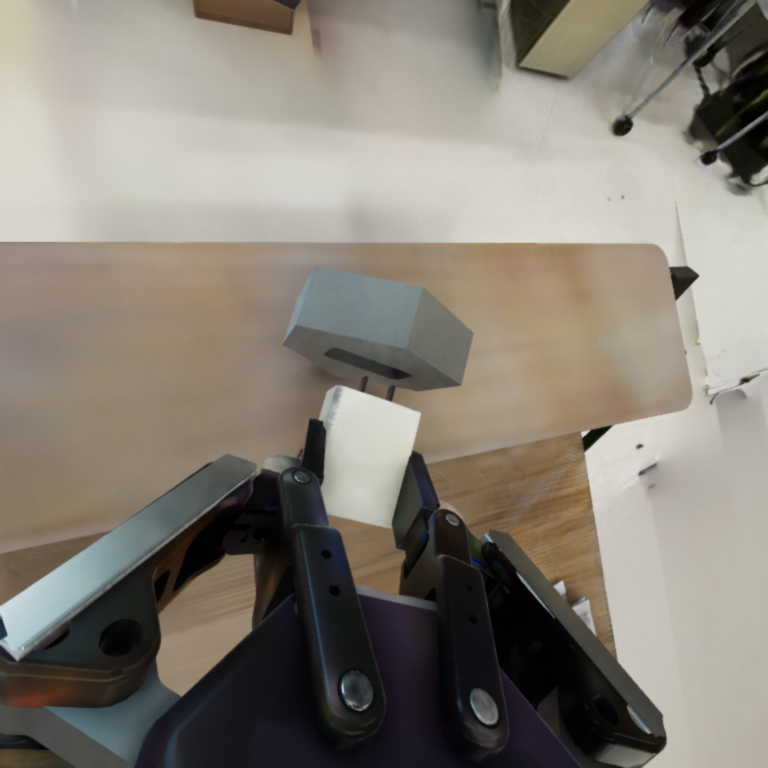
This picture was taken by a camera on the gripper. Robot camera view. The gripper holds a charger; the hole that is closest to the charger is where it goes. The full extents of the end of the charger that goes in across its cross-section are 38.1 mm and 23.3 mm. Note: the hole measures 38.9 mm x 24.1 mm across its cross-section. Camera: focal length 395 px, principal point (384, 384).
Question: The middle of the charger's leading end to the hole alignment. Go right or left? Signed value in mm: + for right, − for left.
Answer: -6.9
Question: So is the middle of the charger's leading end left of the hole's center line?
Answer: no
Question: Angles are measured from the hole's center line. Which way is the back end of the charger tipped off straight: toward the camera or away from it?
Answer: The back end is tipped toward the camera.
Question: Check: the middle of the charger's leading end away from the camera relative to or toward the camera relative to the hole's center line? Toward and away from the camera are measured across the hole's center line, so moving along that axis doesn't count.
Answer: toward
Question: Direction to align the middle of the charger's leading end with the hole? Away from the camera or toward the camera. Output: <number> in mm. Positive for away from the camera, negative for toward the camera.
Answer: 10.1
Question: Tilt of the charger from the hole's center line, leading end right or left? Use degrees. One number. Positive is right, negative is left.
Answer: 0
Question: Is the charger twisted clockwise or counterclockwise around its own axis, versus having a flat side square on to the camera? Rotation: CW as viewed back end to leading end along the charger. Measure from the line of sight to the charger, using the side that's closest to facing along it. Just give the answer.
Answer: clockwise
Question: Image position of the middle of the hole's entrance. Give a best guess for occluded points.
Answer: (367, 365)
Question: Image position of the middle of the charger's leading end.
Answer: (379, 381)
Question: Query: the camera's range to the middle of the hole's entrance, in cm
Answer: 18.2 cm
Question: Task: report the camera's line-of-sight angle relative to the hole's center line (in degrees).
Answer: 78
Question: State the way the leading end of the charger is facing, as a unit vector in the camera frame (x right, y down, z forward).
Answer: [0.25, -0.94, 0.23]
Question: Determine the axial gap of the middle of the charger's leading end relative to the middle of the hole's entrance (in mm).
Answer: 7.8
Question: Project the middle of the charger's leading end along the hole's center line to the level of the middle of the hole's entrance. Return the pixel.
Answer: (383, 364)
